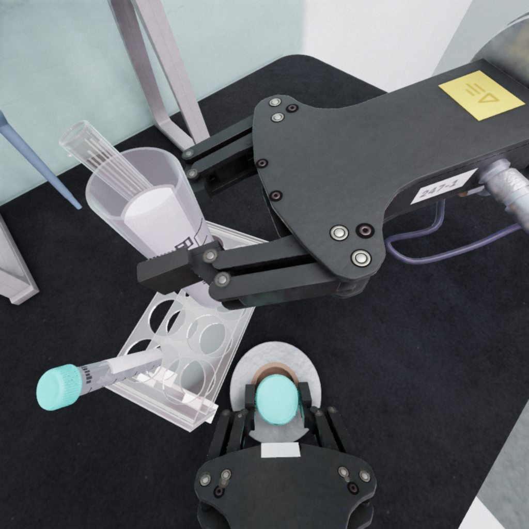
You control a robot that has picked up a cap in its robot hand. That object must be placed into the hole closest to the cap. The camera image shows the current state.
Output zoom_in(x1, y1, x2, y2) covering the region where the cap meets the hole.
zoom_in(240, 340, 340, 440)
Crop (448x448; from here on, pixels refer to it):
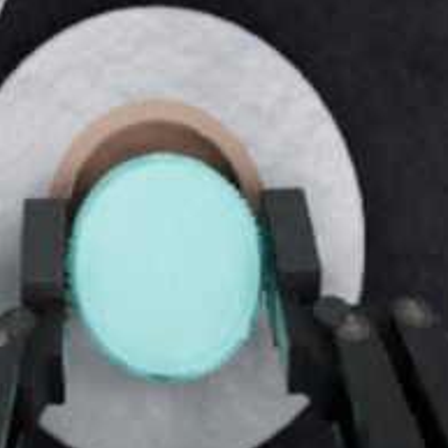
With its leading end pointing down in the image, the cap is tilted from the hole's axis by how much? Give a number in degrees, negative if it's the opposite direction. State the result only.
1
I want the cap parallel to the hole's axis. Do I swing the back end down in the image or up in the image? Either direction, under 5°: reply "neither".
neither
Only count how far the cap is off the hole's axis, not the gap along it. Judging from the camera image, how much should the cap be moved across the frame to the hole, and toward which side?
0.9 mm toward the left
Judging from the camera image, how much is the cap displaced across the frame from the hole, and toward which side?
0.9 mm toward the right
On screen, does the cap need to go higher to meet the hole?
Yes
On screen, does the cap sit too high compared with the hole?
No
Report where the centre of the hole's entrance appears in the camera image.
[157, 219]
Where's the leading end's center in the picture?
[164, 259]
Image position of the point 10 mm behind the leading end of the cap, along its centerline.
[166, 263]
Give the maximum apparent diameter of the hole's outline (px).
208
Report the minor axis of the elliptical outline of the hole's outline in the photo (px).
184
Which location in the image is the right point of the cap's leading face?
[260, 259]
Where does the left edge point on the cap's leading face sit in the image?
[68, 259]
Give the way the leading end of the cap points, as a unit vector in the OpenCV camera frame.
[0.01, 0.45, 0.89]
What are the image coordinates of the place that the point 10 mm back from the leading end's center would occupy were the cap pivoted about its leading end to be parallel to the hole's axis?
[166, 265]
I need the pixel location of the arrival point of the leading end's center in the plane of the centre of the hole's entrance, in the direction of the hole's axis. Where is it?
[163, 254]
